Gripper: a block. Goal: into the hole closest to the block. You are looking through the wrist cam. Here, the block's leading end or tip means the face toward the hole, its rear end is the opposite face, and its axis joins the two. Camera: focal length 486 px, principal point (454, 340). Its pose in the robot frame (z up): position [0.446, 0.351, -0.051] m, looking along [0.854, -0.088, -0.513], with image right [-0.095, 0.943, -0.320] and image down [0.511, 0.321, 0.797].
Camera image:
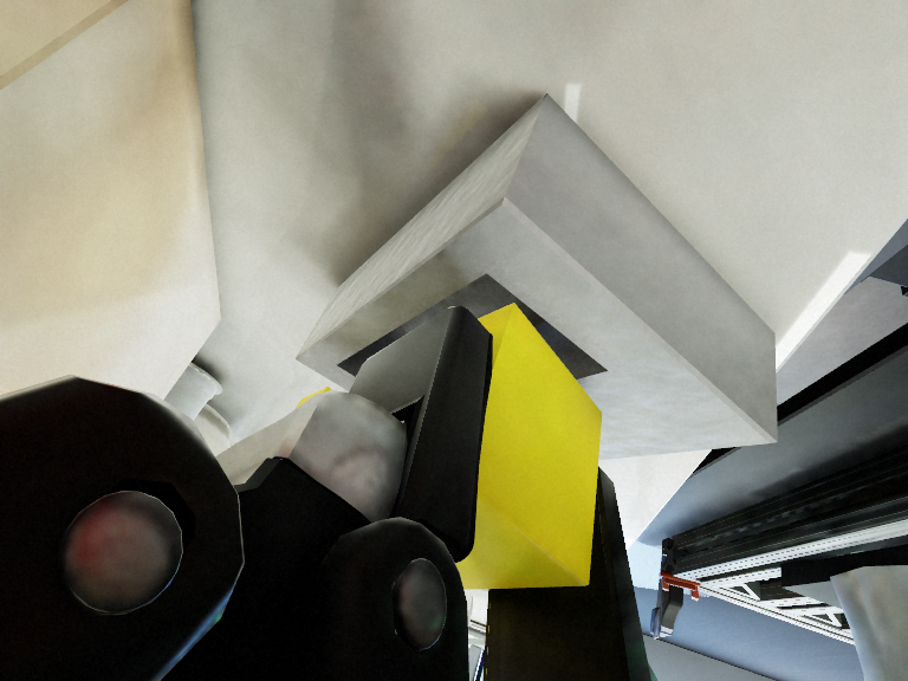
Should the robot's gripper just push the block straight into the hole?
Not yet. Tilt the block's rear end 13.7 degrees away from the viewer, pivoting on its leading end. Turn it 9.3 degrees anticlockwise, as seen from its rear end. Then push it straight in.

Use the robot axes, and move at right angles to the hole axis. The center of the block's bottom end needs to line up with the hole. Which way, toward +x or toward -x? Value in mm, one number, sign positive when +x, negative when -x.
-0.4

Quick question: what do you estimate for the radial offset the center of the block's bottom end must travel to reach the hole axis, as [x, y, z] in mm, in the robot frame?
[-0.4, -0.1, 0.0]

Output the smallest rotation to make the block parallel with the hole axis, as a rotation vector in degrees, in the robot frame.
[1, 14, 0]

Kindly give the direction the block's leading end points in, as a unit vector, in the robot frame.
[0.24, -0.02, -0.97]

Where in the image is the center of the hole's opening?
(448, 367)

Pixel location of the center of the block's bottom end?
(434, 402)

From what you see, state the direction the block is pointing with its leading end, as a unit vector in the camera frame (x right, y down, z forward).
[0.27, -0.66, 0.70]

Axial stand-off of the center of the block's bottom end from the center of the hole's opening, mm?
8.6 mm

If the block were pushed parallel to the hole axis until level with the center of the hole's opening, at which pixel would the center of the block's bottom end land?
(448, 368)
